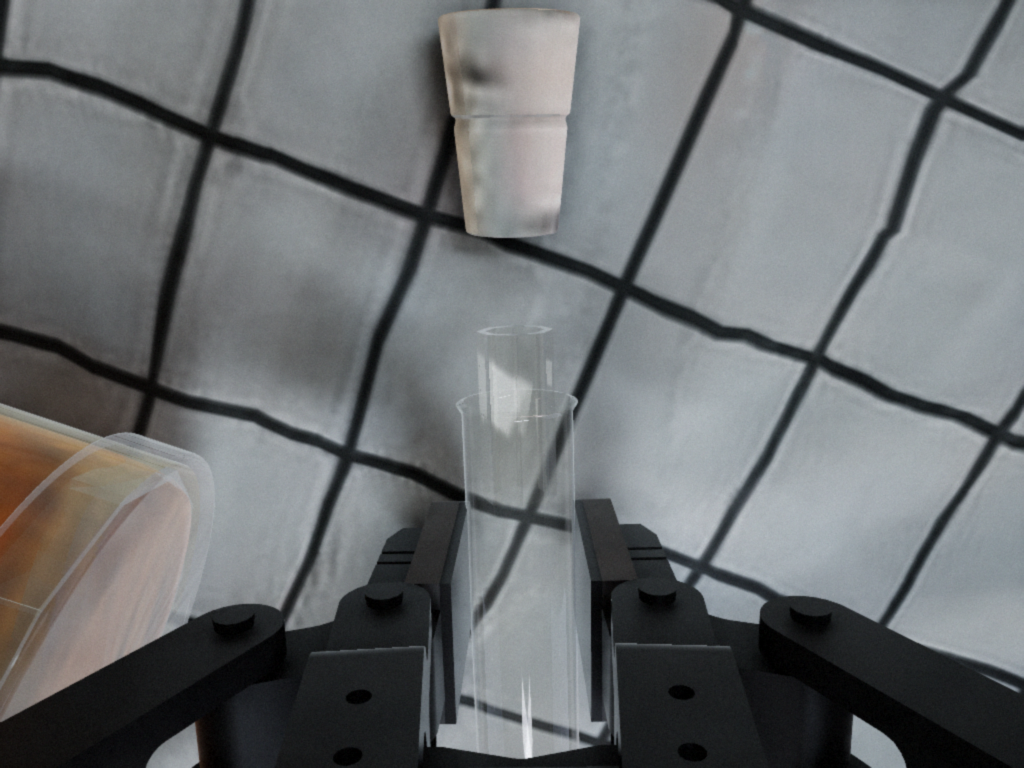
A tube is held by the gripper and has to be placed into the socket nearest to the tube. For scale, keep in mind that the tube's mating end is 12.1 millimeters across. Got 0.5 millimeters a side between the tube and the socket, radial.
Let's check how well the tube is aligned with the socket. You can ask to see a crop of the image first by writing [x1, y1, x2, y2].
[320, 150, 790, 620]
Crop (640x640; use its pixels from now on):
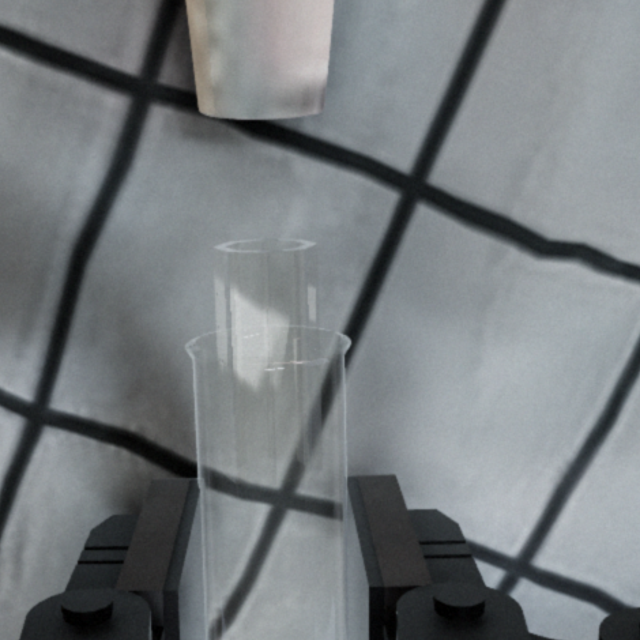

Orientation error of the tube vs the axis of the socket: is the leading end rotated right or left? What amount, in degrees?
1° left

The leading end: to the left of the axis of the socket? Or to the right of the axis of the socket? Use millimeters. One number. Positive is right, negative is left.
0.2

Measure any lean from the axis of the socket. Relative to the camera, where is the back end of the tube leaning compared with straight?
Toward the camera

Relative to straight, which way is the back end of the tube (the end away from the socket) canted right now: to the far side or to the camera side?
Camera side

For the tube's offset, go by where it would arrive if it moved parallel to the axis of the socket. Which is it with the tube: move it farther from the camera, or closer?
Move it closer to the camera, 2.2 mm.

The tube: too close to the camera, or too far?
Too far
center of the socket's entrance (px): (261, 111)
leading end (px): (265, 245)
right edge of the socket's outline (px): (318, 110)
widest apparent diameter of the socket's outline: 112 px
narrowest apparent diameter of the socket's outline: 14 px
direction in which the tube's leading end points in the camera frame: [-0.03, -0.98, -0.20]
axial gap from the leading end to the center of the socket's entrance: 16.8 mm
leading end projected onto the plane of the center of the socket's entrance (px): (263, 109)
